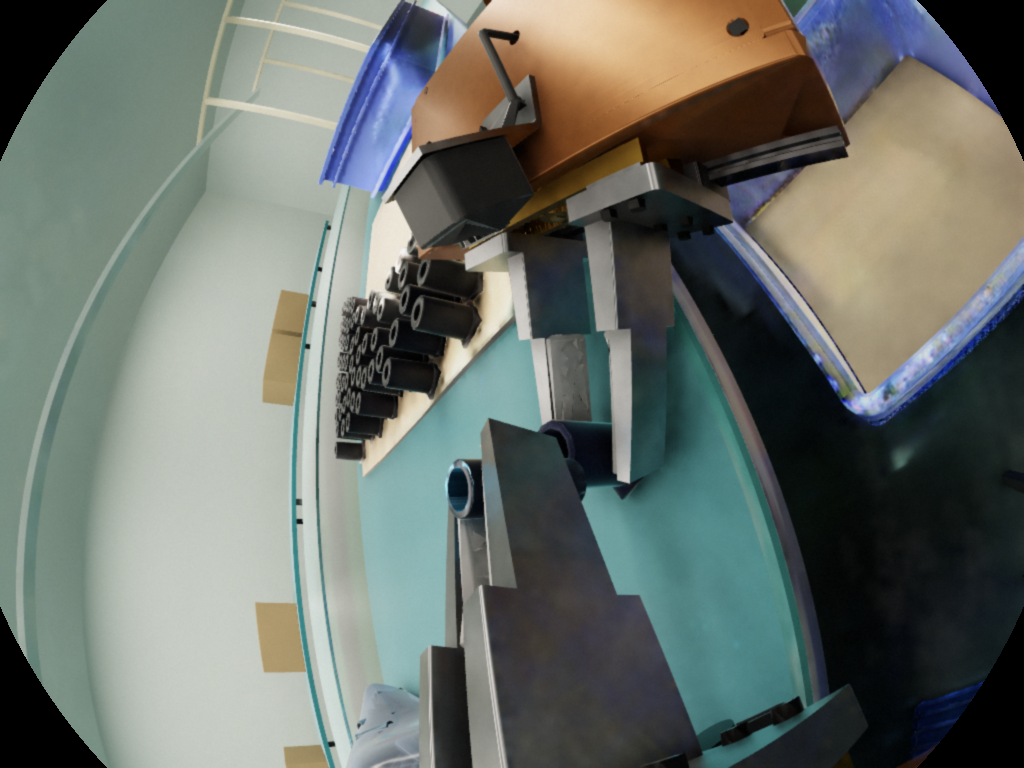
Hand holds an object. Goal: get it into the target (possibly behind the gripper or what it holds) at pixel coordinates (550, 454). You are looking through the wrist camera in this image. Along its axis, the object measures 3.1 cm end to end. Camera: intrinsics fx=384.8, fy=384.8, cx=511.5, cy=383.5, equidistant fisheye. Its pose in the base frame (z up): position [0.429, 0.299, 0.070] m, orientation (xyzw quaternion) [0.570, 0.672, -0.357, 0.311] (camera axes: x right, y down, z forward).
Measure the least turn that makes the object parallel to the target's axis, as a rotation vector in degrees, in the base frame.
[1, -1, 0]
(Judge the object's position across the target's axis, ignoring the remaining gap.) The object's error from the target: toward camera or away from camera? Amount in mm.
Toward camera, 9 mm.
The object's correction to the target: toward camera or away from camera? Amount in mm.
Away from camera, 9 mm.
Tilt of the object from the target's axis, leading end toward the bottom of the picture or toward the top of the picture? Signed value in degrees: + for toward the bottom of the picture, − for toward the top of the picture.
-1
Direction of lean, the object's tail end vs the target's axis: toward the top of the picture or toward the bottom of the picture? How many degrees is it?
Down, 1°
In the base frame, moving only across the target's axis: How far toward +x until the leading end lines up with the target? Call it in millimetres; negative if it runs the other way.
-5
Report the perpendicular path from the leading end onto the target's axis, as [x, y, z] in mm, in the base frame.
[-4.8, -10.5, 0.0]
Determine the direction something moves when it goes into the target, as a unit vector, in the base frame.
[0.00, 0.00, -1.00]
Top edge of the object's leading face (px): [569, 457]
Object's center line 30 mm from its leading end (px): [461, 489]
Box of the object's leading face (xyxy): [553, 458, 588, 507]
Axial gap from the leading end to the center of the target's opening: 1 mm
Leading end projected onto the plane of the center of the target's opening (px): [573, 482]
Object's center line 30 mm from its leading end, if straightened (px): [461, 486]
